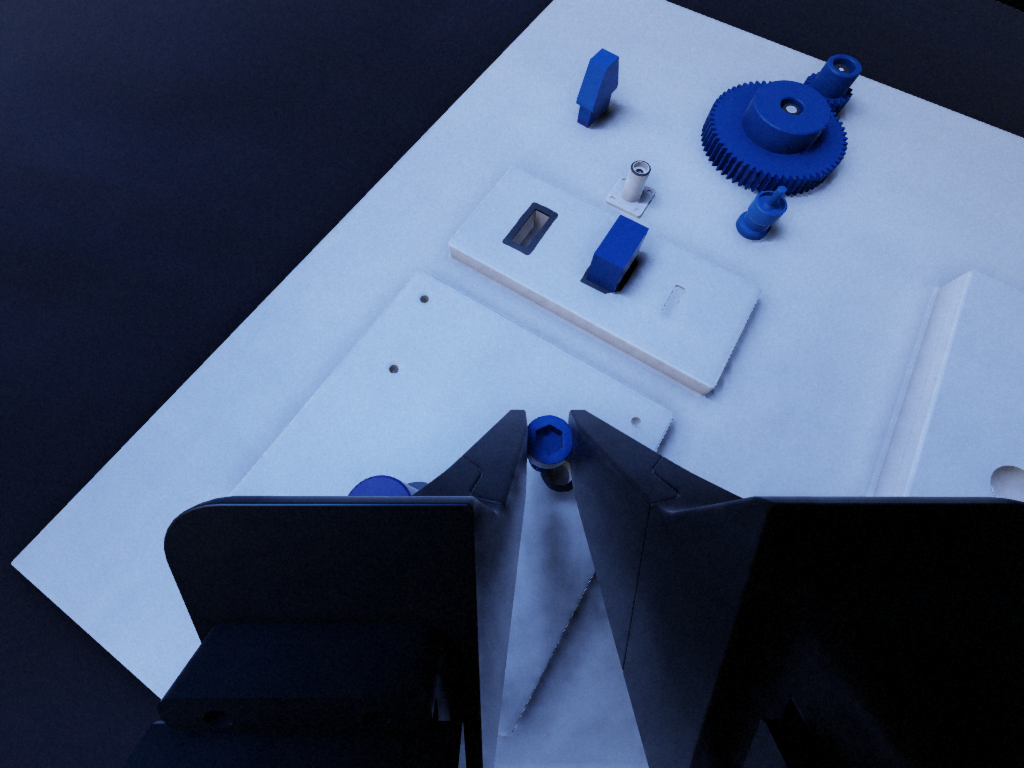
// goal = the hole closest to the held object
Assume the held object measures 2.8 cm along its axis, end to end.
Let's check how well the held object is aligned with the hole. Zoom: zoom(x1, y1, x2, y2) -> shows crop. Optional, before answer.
zoom(490, 400, 600, 510)
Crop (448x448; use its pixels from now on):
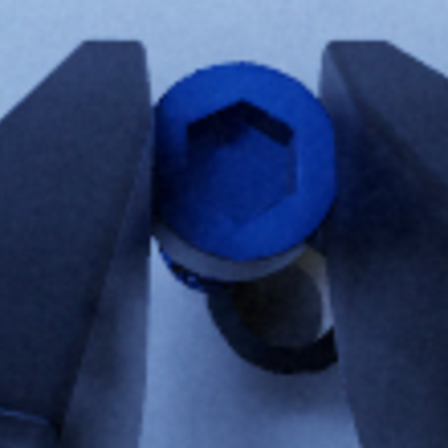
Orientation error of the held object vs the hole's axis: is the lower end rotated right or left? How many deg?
right, 0.5°
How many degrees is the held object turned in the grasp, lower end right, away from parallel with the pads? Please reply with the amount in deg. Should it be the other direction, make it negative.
0.0
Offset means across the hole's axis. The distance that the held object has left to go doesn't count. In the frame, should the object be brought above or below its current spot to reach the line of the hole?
Below
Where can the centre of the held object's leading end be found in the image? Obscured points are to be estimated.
x=208, y=239
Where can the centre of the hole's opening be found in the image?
x=286, y=292
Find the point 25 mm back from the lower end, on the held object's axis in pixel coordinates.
x=236, y=169
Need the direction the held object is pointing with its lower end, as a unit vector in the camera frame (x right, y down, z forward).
[-0.01, 0.34, 0.94]
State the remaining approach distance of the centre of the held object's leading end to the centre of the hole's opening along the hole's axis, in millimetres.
Can't tell exactly when looking along the axis: roughly 6 to 21 mm. A side view would help.
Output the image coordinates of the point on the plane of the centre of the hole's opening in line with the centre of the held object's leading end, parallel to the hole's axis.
x=200, y=257
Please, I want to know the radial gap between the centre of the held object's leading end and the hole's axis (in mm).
7.5 mm
